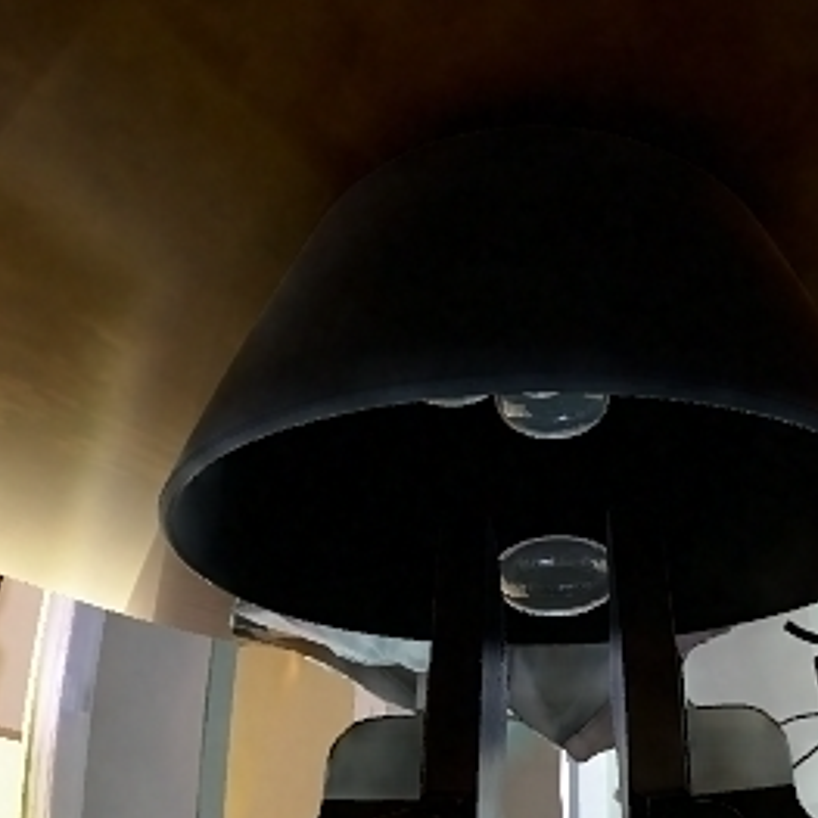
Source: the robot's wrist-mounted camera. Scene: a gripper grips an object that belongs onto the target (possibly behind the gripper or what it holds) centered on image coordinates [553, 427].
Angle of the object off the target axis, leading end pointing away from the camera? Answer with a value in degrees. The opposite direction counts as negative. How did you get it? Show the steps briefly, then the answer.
If it were straight, the object would be seen about 72° from end-on
It's seen about 69° from end-on
Its back end leans 72 - 69 = 3° toward the camera, so its leading end points away from the camera
Final answer: 3
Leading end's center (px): [555, 553]
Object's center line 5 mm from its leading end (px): [556, 585]
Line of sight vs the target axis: 62°
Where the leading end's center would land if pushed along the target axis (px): [553, 426]
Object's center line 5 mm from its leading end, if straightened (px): [556, 585]
